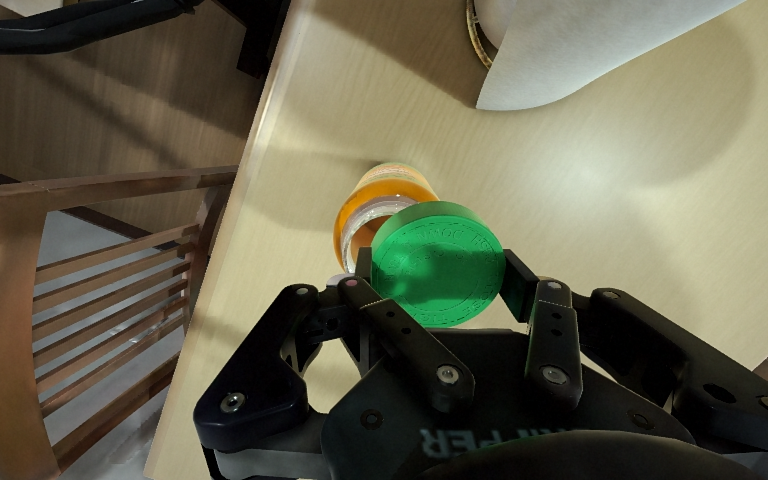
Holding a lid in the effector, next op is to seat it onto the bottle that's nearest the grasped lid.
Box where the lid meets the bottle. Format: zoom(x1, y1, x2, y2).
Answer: zoom(250, 120, 530, 400)
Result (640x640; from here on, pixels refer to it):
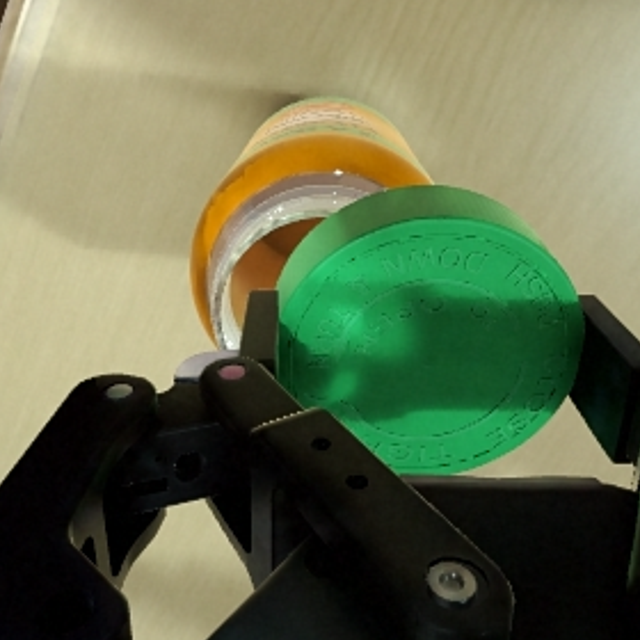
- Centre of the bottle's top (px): (325,320)
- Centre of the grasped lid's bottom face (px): (414,320)
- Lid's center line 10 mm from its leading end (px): (421,342)
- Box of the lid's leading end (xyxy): [271, 185, 557, 431]
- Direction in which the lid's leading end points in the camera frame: [-0.03, -0.46, 0.89]
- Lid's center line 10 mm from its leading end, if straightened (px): (419,337)
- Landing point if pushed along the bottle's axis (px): (406,296)

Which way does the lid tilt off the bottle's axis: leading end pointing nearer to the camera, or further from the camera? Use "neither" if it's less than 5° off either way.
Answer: Nearer

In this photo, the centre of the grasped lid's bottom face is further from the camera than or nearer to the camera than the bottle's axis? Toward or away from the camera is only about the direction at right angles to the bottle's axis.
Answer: Nearer

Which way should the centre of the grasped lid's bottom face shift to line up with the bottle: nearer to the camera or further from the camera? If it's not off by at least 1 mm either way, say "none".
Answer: Further
